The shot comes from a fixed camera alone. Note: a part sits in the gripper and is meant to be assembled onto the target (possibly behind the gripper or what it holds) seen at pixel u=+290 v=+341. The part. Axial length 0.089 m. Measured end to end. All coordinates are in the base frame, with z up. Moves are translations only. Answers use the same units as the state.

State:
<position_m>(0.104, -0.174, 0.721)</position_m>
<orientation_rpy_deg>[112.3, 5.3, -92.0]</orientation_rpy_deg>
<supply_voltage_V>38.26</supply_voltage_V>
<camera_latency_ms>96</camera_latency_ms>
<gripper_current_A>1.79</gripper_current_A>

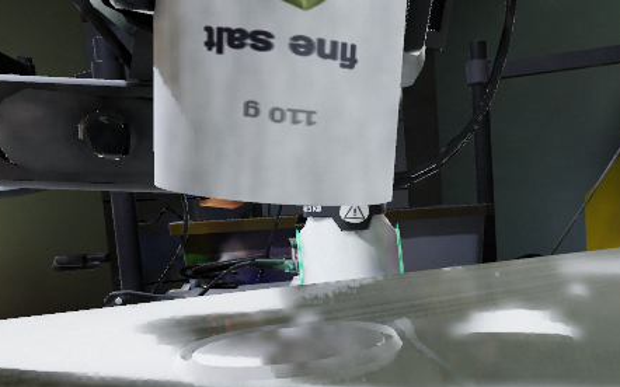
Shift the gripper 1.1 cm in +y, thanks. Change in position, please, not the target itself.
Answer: (0.000, 0.011, 0.000)
